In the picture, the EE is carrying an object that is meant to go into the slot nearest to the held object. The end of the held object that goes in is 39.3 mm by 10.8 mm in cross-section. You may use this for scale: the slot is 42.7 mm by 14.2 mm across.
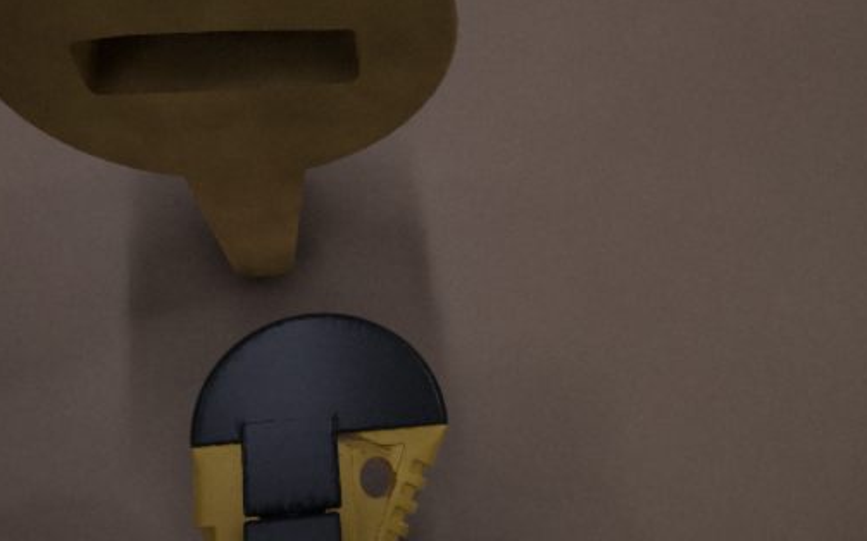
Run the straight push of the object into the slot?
No. Tilt the object's tail end 6° closer to the camera, pivoting on its leading end. Move the object 13.1 mm left and 26.3 mm closer to the camera. Then guide it straight in.

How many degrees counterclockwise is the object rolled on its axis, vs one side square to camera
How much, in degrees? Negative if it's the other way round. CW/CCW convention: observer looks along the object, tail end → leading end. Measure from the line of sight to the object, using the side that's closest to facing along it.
-1

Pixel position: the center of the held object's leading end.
(313, 317)

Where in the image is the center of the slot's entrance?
(221, 62)

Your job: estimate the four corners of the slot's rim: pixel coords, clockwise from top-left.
(62, 37), (362, 25), (359, 83), (91, 96)

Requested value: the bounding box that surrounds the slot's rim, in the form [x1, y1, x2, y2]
[62, 25, 362, 96]

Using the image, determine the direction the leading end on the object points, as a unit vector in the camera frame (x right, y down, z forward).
[-0.09, -0.92, 0.37]

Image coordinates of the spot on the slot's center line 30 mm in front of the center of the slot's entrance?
(221, 239)

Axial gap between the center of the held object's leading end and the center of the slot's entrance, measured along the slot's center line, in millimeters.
32.4 mm

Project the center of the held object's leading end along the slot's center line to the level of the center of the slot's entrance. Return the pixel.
(303, 151)
